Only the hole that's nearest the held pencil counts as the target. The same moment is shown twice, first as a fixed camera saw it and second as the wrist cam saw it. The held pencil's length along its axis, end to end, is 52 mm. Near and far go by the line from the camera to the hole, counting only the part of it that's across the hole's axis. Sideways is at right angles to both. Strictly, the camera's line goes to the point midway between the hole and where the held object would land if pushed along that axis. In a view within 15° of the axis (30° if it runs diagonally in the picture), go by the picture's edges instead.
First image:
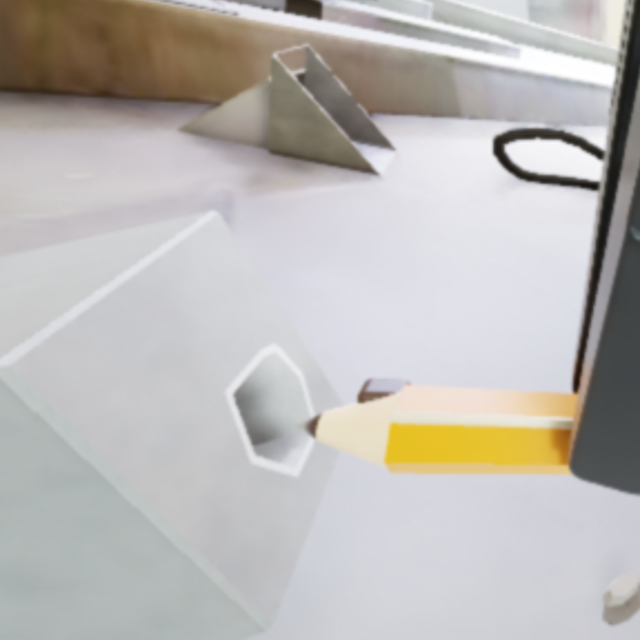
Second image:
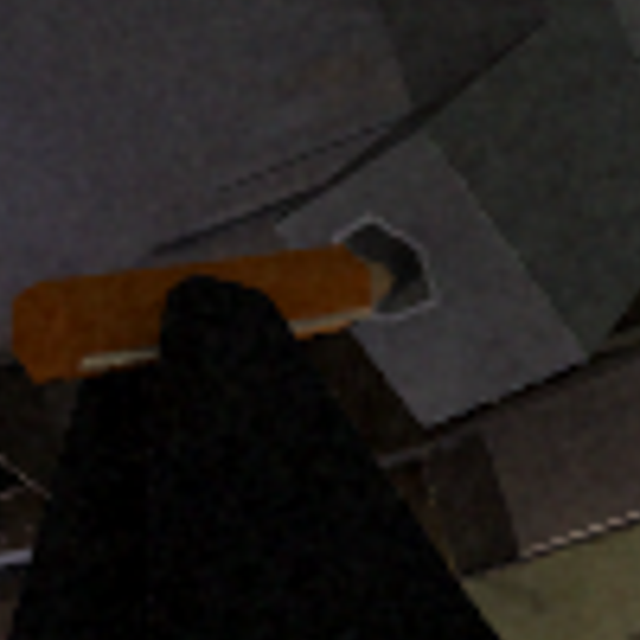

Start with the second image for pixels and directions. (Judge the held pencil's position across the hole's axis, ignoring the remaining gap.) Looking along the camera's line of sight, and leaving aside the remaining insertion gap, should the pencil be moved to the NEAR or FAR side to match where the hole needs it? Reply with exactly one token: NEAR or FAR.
FAR

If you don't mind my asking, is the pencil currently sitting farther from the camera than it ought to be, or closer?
closer

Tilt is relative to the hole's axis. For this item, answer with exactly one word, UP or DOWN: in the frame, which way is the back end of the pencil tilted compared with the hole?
UP
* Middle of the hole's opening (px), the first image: (277, 409)
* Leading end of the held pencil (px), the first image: (295, 425)
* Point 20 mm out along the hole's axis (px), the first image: (454, 358)
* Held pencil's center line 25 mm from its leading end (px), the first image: (533, 432)
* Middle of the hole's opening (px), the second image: (384, 271)
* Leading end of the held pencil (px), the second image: (396, 277)
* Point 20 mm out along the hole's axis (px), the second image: (293, 356)
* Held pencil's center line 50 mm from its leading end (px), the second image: (54, 330)
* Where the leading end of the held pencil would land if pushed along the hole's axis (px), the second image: (413, 261)
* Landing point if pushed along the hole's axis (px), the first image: (256, 437)

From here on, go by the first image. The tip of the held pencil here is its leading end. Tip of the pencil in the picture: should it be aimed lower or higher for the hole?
lower

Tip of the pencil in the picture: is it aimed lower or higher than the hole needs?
higher
